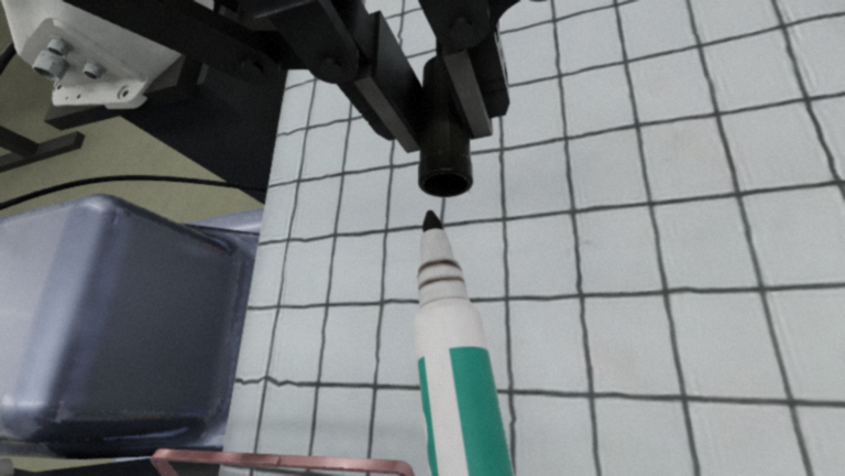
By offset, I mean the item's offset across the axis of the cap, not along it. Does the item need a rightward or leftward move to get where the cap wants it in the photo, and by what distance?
Rightward, 4.6 mm

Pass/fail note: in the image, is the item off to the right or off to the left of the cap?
Off to the left

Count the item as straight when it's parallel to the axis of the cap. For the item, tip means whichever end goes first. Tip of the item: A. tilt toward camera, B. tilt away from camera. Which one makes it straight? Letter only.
A

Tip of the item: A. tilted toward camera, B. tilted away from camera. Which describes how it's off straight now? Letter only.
B

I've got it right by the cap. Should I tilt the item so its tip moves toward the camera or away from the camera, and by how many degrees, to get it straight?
Tip toward the camera, 9.4°

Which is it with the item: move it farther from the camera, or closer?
Move it farther from the camera, 3.0 mm.

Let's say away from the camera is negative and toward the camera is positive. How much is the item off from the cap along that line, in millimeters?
+3.0 mm

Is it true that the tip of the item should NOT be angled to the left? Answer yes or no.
yes

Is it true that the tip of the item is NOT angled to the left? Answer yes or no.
no

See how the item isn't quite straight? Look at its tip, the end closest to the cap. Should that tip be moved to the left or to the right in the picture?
Right
